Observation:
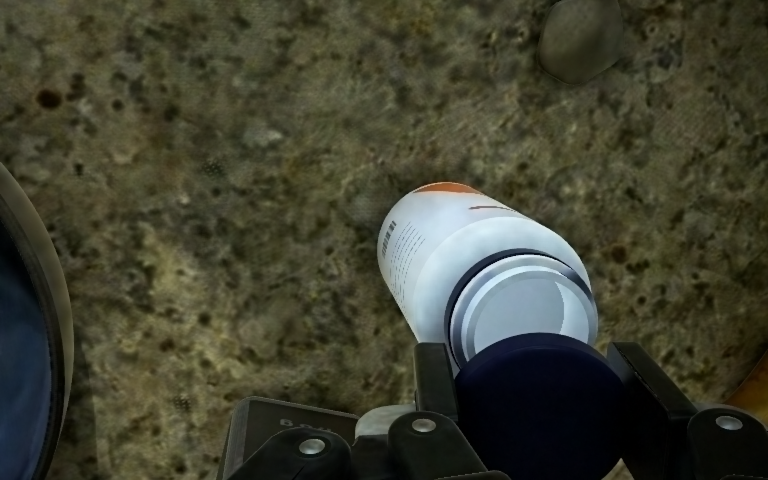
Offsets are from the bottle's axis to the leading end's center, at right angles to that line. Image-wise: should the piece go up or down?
Up
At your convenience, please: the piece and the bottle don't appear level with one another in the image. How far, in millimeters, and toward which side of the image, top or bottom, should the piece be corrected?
Toward the top, 9 mm
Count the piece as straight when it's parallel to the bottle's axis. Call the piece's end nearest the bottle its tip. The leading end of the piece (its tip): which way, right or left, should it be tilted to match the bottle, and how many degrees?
Left, 8°
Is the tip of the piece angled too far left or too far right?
Too far right
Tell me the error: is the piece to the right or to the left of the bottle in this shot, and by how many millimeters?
To the left, 7 millimeters
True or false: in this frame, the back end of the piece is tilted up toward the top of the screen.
False
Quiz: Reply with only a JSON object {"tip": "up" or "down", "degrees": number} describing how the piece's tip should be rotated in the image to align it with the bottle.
{"tip": "down", "degrees": 8}
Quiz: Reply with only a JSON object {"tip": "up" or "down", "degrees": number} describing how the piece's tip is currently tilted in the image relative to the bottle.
{"tip": "up", "degrees": 8}
